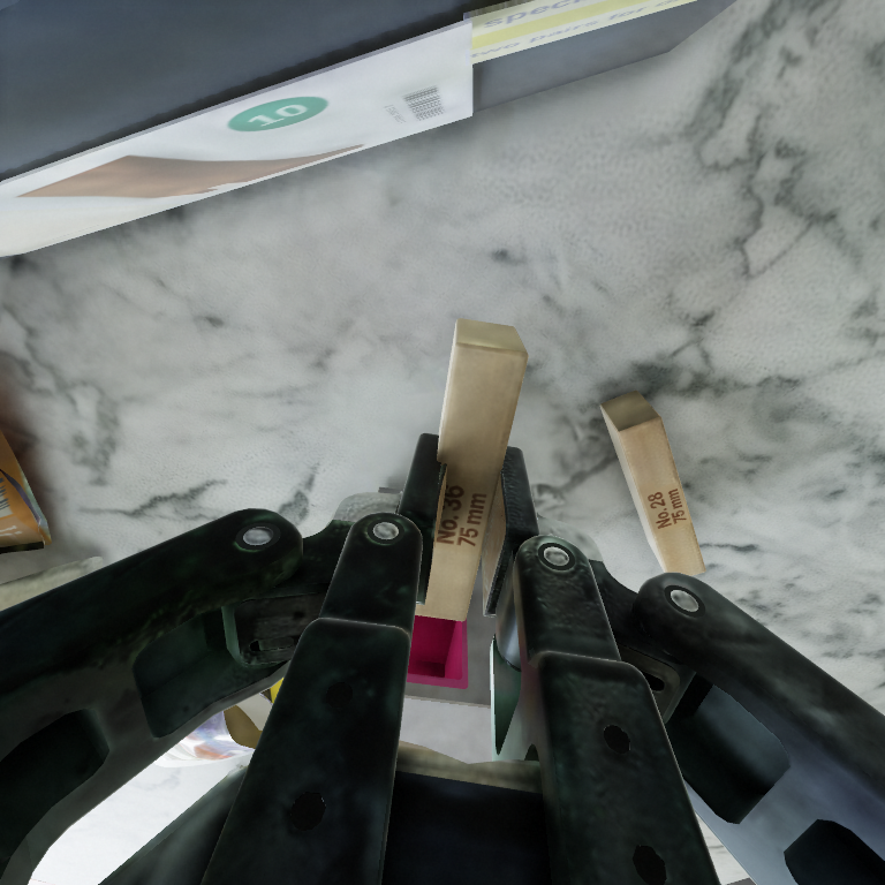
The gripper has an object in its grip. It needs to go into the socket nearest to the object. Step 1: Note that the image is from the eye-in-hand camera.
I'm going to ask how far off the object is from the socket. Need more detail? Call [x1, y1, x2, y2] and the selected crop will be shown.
[110, 270, 660, 820]
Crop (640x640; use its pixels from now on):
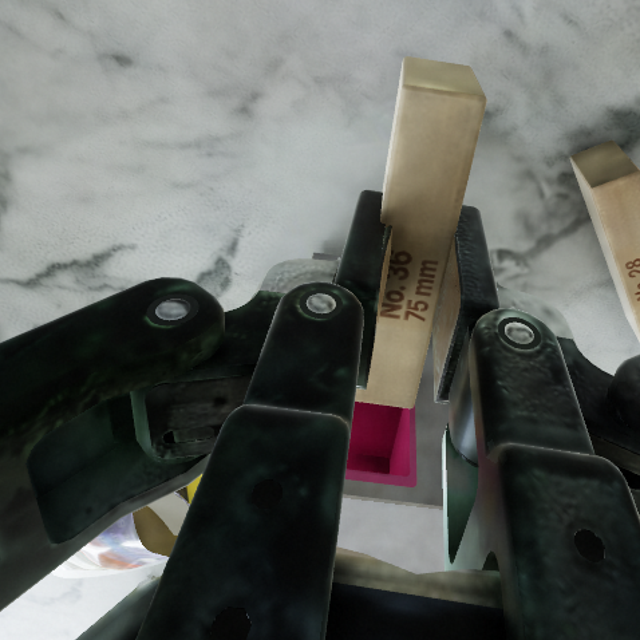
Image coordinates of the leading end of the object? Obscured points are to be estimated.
(384, 367)
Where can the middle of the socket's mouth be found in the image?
(375, 420)
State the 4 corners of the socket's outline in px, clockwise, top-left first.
(347, 374), (409, 382), (410, 477), (335, 467)
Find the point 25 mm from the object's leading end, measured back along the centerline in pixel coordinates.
(400, 287)
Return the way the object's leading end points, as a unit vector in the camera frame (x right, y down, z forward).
[-0.14, 0.88, 0.45]
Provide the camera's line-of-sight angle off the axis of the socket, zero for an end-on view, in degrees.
38
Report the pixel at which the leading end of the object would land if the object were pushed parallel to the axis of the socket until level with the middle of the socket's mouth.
(377, 403)
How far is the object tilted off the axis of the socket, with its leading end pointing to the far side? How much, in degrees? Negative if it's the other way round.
-1
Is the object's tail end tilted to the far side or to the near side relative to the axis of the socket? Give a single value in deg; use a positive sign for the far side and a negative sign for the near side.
1
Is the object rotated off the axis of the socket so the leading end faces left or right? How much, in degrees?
1° right
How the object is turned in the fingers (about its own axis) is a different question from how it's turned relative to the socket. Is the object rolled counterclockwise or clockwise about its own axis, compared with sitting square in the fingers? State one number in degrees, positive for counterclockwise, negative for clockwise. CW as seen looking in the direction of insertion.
1
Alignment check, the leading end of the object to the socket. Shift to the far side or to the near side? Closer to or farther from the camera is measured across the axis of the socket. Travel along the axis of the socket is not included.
Near side
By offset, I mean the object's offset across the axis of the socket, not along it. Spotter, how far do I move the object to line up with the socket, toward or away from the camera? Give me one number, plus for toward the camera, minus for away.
+5.2 mm
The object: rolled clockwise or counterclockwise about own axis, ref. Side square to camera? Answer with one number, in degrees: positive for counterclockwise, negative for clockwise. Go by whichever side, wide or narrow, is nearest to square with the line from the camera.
6
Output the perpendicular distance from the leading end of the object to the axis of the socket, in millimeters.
5.3
